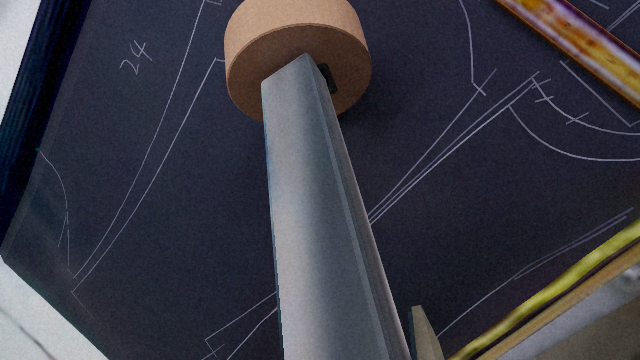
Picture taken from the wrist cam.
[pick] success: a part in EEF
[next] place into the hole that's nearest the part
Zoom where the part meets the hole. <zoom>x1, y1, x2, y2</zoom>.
<zoom>100, 0, 460, 360</zoom>
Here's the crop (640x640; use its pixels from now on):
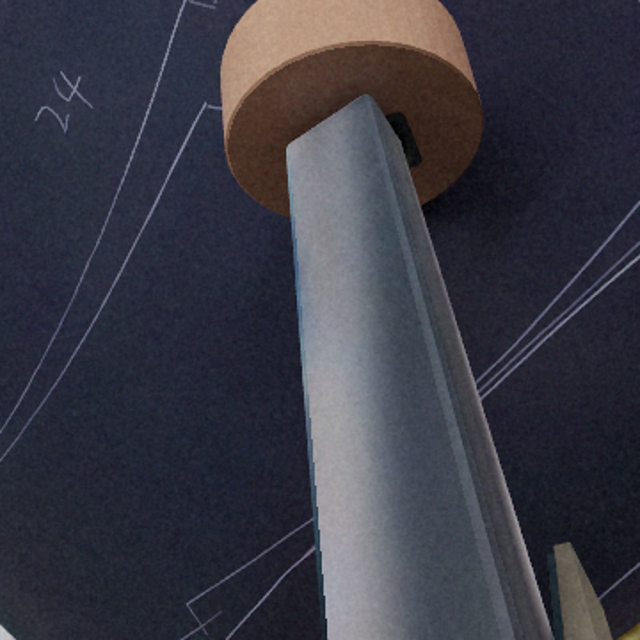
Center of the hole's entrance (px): [359, 158]
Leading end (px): [343, 142]
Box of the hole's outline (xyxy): [299, 118, 413, 192]
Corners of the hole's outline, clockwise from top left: [299, 154], [394, 118], [413, 162], [330, 192]
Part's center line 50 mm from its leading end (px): [360, 229]
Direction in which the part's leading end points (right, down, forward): [-0.18, -0.83, 0.53]
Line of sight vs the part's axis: 35°
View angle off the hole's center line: 52°
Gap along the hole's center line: 11.7 mm
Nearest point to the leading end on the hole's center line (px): [362, 179]
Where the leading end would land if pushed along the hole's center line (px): [339, 120]

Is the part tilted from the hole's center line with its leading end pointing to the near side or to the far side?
Far side

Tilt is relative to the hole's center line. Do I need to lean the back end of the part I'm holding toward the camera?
No.

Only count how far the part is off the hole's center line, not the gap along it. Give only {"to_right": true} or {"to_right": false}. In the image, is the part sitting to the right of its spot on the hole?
{"to_right": false}

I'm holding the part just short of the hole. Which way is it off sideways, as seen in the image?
Left.

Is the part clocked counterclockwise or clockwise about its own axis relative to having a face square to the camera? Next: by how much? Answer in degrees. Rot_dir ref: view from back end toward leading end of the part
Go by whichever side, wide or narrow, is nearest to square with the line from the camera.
Counterclockwise, 25°

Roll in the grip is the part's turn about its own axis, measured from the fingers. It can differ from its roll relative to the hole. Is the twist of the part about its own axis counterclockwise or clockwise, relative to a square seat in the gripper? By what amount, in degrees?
Clockwise, 2°

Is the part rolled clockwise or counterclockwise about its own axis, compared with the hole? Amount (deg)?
Counterclockwise, 8°

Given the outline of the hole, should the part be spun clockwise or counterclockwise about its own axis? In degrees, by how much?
Clockwise, 8°

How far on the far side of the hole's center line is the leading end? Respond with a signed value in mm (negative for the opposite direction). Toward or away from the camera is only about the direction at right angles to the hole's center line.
-26.3

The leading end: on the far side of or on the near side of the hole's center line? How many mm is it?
Near side, 26.3 mm
